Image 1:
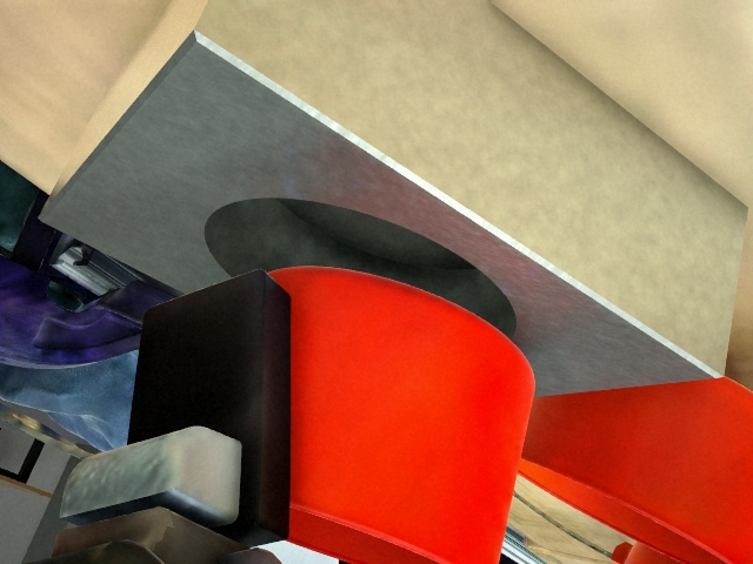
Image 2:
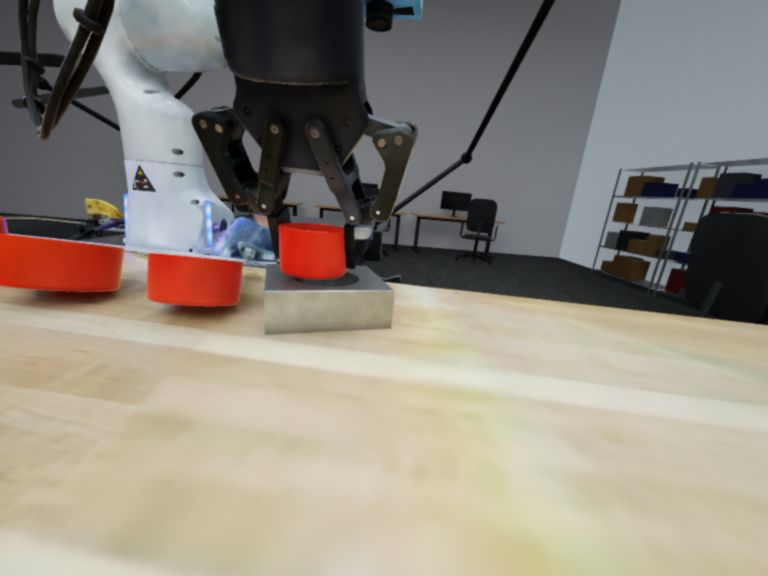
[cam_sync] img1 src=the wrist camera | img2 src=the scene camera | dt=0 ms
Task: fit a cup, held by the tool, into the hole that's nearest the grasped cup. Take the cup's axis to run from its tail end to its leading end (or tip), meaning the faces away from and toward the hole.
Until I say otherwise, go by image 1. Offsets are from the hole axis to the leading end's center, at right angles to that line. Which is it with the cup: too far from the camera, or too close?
Too far from the camera, 6.2 mm.
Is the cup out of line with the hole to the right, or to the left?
right
